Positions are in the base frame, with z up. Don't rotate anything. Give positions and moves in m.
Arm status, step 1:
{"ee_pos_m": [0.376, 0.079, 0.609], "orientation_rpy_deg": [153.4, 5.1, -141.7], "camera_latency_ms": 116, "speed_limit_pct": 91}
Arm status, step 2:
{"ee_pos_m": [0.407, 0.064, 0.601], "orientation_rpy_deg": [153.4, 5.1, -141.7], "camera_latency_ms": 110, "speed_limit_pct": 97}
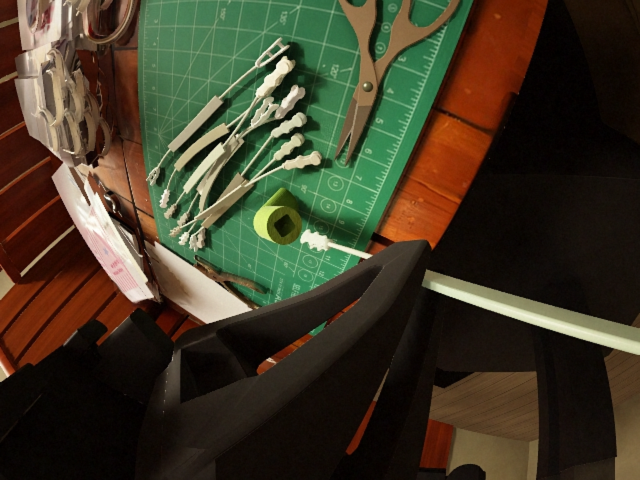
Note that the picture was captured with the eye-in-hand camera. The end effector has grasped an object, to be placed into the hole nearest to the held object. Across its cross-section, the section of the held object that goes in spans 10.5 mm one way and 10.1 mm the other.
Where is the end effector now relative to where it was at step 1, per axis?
[0.031, -0.015, -0.008]
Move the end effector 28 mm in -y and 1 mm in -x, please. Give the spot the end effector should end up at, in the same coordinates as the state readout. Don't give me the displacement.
[0.406, 0.036, 0.601]
